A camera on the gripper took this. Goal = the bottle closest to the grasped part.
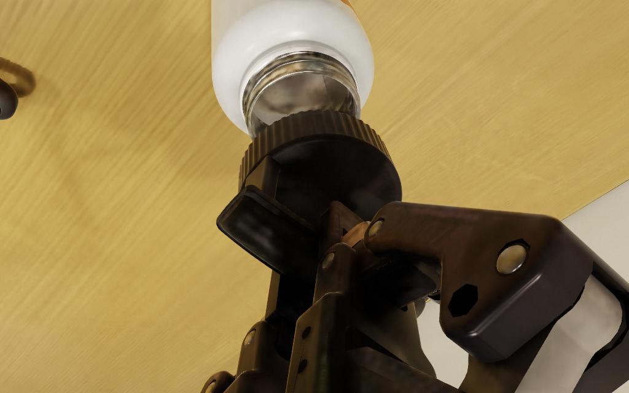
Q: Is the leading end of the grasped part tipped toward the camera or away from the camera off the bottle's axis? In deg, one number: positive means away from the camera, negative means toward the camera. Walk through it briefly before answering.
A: Leading end at (315, 177)
20 mm back along its center line: (320, 204)
If it were straight, that would be at (322, 210)
The difference has a component of 5.8 px toward the camera
At about 1.58 px/mm, that's 5.8 / 1.58 = 3.7 mm
Its rear end leans asin(3.7 / 20) = 11° that way, so its leading end points away from the camera
Answer: +11
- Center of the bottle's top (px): (304, 121)
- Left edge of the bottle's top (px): (247, 132)
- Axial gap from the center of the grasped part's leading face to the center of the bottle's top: 41.0 mm
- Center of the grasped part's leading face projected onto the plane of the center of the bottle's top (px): (303, 121)
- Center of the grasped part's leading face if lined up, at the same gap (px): (316, 177)
